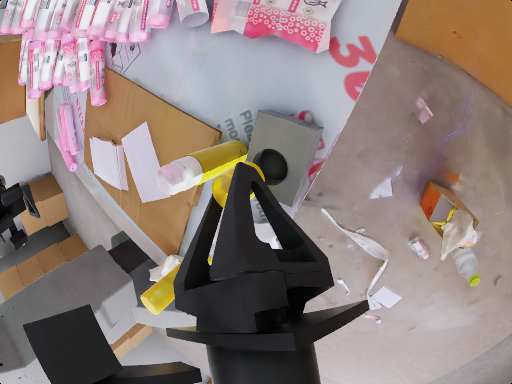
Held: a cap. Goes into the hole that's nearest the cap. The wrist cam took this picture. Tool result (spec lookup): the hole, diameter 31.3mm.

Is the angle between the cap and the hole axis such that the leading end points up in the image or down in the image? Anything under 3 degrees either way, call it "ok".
ok
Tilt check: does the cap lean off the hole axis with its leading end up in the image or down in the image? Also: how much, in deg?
2 degrees up
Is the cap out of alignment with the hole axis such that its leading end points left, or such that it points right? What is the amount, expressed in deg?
1 degree right
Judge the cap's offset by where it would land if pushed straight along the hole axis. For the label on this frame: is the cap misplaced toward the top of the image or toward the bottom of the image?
Bottom
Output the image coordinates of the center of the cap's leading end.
[248, 178]
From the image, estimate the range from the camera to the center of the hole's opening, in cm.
18.1 cm
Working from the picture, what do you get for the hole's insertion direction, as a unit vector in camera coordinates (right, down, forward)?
[0.44, -0.35, 0.83]
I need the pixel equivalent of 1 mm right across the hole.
1.1
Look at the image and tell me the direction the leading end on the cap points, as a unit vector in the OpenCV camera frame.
[0.45, -0.37, 0.81]
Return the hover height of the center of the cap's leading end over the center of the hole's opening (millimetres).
25.1
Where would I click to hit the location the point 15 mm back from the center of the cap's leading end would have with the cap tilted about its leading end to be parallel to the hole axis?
[238, 184]
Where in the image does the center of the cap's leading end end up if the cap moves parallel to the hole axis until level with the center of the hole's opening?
[263, 169]
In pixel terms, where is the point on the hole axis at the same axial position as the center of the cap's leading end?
[255, 176]
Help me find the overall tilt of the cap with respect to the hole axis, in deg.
2
